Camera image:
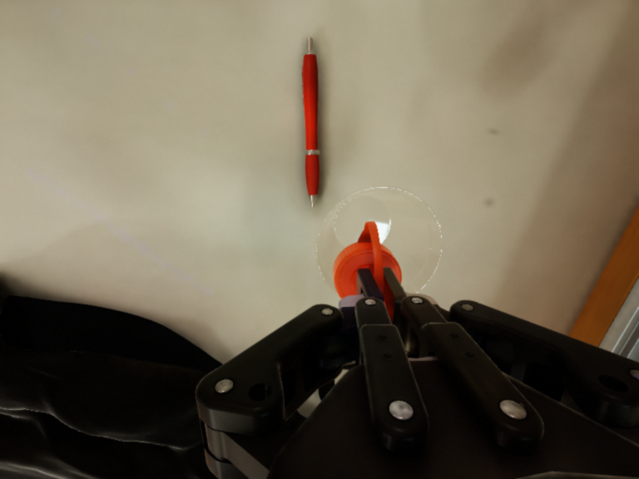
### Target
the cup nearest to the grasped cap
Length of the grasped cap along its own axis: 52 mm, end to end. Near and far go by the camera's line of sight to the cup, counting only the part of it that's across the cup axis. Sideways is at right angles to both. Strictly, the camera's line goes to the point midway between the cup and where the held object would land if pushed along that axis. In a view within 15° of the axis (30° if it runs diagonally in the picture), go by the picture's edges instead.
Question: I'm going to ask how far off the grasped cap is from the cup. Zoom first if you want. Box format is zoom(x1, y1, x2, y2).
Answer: zoom(170, 159, 490, 479)
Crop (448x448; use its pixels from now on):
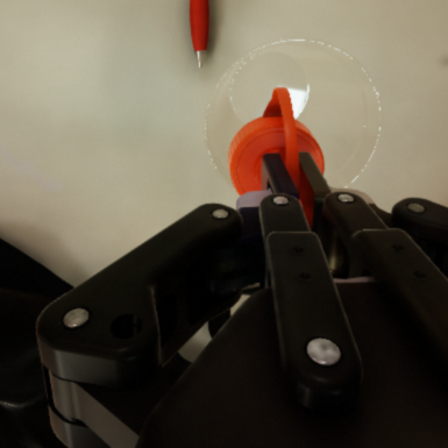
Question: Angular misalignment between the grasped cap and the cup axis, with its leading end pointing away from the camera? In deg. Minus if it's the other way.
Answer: 0
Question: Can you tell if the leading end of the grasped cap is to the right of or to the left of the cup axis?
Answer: left
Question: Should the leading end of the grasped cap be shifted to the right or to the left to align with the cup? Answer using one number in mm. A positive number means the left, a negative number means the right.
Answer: -14.6
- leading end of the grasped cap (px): (273, 155)
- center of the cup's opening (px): (292, 128)
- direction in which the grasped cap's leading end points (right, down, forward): [-0.01, -0.29, 0.96]
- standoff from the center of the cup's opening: 25.0 mm
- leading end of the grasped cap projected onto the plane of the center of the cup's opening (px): (265, 137)
